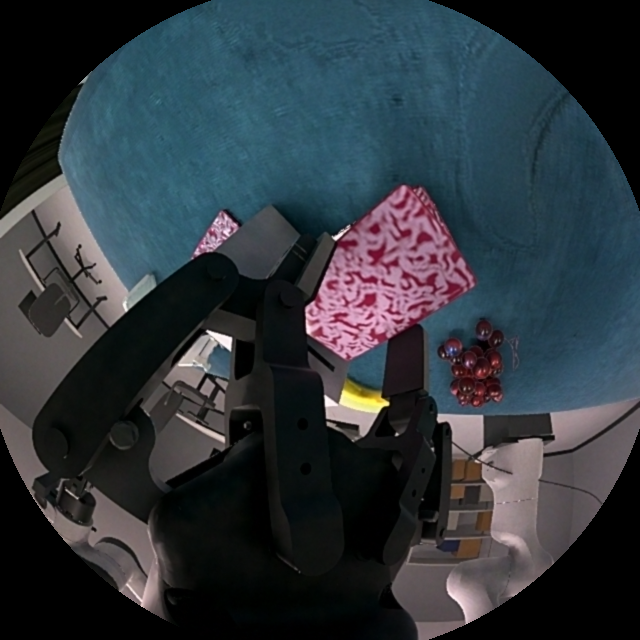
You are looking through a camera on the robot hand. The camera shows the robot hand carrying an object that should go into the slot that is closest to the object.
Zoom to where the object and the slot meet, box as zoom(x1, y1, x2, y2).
zoom(210, 140, 530, 460)
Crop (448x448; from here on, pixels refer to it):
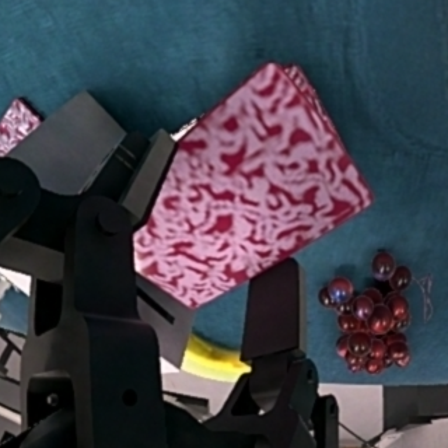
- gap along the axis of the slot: 11.8 mm

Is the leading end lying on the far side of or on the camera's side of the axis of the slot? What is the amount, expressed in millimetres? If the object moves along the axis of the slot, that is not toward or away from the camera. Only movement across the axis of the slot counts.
0.3 mm to the far side

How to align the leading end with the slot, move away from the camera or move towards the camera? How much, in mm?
0.3 mm towards
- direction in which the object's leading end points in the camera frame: [-0.64, 0.48, 0.59]
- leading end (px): (143, 273)
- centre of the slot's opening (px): (123, 278)
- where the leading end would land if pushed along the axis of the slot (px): (124, 280)

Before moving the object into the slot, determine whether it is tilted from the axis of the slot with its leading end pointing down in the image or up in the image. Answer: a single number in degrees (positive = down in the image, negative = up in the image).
12
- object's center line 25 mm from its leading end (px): (186, 242)
